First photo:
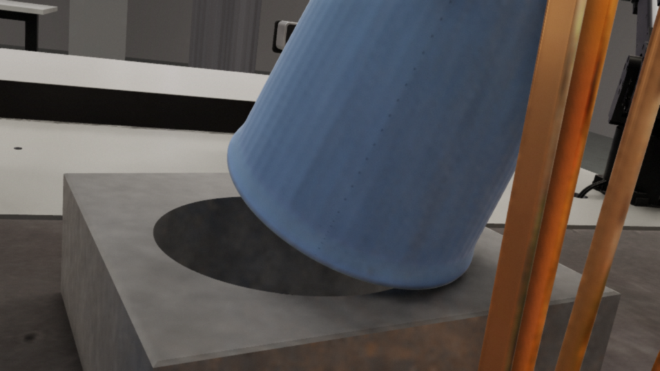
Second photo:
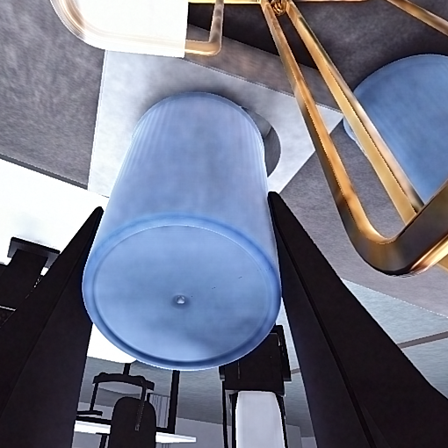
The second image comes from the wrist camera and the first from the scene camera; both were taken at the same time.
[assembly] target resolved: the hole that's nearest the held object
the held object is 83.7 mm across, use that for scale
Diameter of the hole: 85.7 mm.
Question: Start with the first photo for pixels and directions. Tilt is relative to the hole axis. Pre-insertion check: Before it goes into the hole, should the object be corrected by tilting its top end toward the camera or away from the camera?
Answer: Its top end should be tilted 16° away from the camera.

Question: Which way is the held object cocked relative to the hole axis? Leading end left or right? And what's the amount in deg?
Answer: 16 deg left

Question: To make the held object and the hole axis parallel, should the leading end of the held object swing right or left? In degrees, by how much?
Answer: 16 deg right
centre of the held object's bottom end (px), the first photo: (353, 193)
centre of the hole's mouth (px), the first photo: (292, 236)
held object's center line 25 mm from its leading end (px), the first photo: (388, 128)
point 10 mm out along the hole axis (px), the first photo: (296, 207)
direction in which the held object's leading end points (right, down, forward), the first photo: [-0.39, 0.78, 0.49]
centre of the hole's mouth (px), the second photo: (216, 155)
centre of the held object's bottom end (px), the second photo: (196, 159)
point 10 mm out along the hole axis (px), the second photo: (216, 165)
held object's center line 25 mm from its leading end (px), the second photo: (194, 176)
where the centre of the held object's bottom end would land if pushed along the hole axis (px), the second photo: (197, 141)
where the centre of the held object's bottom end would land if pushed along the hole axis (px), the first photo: (346, 241)

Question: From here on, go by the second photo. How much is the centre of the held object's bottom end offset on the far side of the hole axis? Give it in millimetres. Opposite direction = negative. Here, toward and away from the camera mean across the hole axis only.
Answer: -11.5

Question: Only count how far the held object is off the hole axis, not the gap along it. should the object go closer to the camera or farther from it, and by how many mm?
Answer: farther from the camera, 11.5 mm

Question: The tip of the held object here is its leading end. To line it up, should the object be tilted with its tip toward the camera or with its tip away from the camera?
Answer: Tilt it 23° with its tip toward the camera.

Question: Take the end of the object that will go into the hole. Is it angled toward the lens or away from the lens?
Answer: Away from the lens
